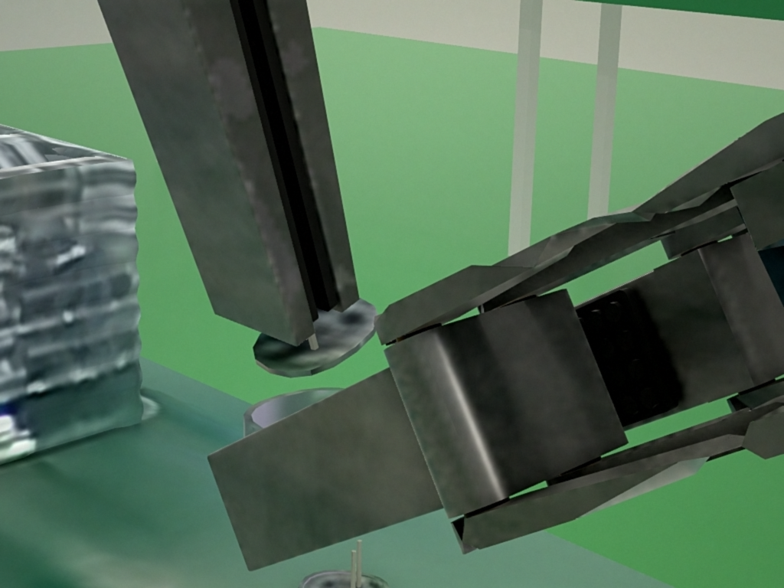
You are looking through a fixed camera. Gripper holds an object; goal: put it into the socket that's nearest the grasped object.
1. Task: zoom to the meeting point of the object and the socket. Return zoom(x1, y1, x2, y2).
zoom(190, 180, 460, 450)
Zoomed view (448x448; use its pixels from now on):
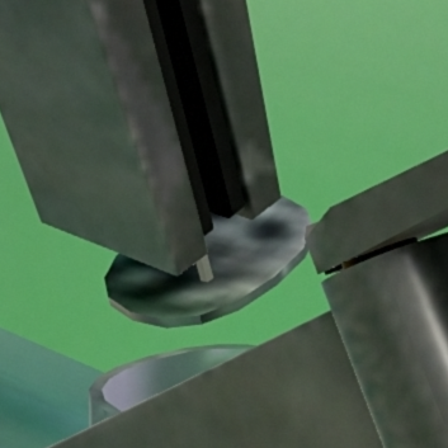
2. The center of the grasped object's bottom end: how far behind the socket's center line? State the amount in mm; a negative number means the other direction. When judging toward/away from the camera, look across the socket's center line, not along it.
0.1
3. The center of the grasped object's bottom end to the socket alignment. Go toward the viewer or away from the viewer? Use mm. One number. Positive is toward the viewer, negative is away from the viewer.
0.1
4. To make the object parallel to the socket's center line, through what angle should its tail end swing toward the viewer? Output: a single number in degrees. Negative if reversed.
-15
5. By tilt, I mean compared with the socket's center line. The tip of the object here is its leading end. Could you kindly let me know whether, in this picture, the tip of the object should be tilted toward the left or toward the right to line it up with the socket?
The tip should be tilted toward the left.
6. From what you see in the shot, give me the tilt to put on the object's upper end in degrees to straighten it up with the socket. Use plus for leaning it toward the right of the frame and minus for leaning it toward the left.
13°
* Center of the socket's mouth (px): [210, 386]
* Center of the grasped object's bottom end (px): [210, 260]
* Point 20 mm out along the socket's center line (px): [212, 213]
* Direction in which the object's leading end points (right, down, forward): [0.19, 0.83, 0.53]
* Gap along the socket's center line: 14.6 mm
